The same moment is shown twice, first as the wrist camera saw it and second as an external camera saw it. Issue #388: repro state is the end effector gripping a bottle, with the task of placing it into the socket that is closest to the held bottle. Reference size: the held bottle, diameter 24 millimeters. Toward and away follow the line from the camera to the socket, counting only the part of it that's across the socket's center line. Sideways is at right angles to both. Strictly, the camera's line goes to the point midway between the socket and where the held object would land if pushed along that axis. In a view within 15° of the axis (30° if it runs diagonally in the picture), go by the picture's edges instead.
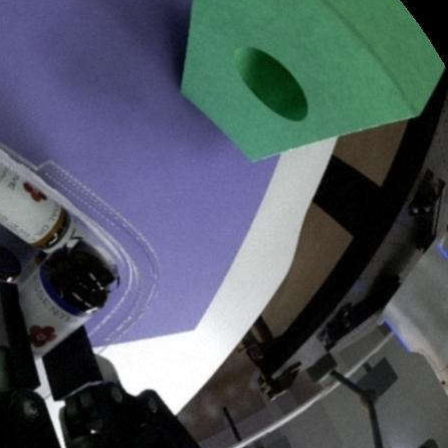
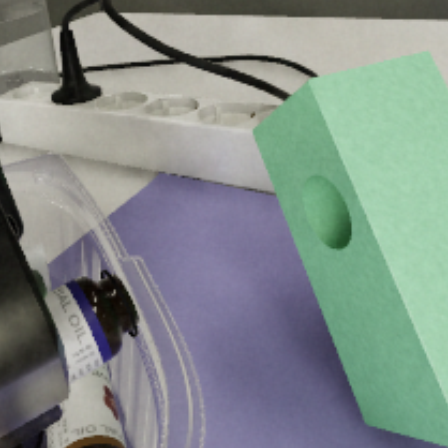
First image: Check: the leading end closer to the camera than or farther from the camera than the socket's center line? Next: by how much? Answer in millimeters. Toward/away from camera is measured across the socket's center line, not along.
6 mm farther
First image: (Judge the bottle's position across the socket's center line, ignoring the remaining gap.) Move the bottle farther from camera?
No
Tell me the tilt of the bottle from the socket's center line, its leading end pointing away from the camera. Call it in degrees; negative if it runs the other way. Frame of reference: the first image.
-11
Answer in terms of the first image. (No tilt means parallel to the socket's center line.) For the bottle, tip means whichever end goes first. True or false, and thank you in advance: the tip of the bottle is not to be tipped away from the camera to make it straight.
False
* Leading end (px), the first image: (98, 258)
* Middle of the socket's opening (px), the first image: (270, 84)
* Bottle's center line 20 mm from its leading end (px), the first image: (60, 295)
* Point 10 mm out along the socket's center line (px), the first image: (249, 106)
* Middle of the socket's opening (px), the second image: (325, 212)
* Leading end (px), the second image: (126, 298)
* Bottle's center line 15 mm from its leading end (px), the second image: (79, 325)
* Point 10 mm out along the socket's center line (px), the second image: (299, 220)
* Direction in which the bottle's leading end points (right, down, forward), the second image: [0.86, -0.39, 0.34]
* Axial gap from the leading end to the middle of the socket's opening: 72 mm
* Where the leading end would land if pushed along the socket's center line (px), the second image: (333, 228)
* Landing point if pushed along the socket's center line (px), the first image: (265, 92)
